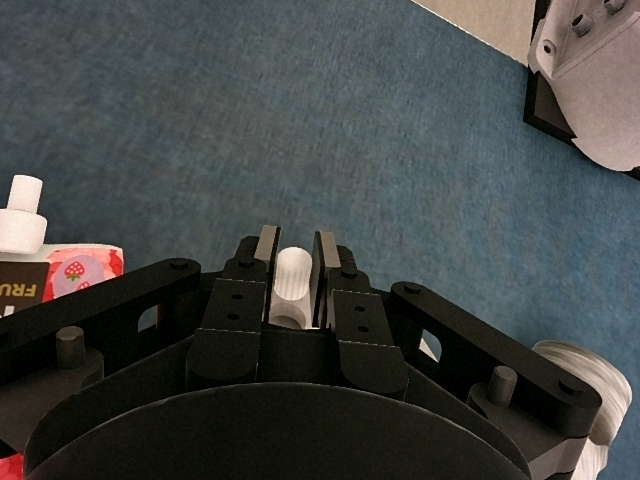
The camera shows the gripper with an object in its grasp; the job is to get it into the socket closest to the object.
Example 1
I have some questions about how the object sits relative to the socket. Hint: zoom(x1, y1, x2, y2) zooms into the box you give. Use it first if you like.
zoom(210, 230, 360, 380)
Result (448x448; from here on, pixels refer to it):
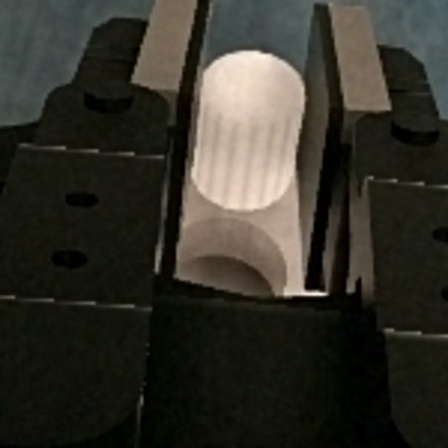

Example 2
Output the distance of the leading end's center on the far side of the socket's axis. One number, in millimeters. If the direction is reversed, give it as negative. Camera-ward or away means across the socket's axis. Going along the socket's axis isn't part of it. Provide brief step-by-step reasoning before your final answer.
Leading end at [240, 176], socket at [223, 271]
Gap along the axis ≈ 19.0 mm
Pushed straight in, it lands at [226, 248]
Its miss has a component of 22.8 px further from the camera
Scale that way ≈ 6.0 px/mm
Offset = 22.8 / 6.0 = 3.8 mm
=> +3.8

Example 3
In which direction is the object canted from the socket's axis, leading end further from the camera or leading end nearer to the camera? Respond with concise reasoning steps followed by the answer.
If it were straight, the object would be seen about 34° from end-on
It's seen about 41° from end-on
Its rear end leans 41 - 34 = 7° further from the camera, so its leading end points nearer to the camera
=> Nearer
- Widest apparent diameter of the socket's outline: 127 px
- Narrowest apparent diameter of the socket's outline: 111 px
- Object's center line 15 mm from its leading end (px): [251, 100]
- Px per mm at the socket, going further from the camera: 6.1
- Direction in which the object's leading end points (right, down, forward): [-0.14, 0.72, 0.68]
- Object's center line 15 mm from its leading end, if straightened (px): [252, 111]
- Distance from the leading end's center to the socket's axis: 3.8 mm
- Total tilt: 7°
